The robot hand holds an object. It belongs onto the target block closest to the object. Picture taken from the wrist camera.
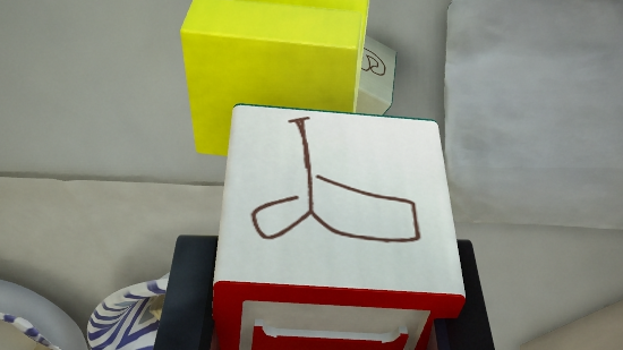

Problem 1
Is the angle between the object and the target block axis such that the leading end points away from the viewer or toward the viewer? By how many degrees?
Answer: 0°
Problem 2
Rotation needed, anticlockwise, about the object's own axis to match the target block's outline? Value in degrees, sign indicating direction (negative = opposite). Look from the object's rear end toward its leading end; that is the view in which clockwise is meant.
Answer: 5
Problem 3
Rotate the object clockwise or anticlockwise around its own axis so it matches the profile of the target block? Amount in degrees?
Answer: anticlockwise, 5°
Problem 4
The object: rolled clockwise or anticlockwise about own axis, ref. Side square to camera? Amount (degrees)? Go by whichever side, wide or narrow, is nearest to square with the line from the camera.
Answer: clockwise, 7°
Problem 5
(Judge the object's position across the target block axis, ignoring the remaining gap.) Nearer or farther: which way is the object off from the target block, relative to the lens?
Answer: Nearer
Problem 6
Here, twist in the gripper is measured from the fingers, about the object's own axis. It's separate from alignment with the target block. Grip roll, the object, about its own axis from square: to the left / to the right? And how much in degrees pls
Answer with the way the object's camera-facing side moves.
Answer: right, 6°
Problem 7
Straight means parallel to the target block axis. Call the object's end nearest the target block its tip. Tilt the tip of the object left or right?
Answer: Right
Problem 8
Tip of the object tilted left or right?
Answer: Left
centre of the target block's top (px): x=269, y=106
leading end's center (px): x=325, y=178
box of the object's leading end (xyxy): [227, 102, 439, 240]
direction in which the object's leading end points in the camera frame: [-0.02, -0.73, 0.69]
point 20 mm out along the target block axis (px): x=246, y=191
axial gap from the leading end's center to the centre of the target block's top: 16 mm
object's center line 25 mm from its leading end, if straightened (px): x=301, y=315
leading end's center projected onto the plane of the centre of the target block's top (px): x=336, y=109
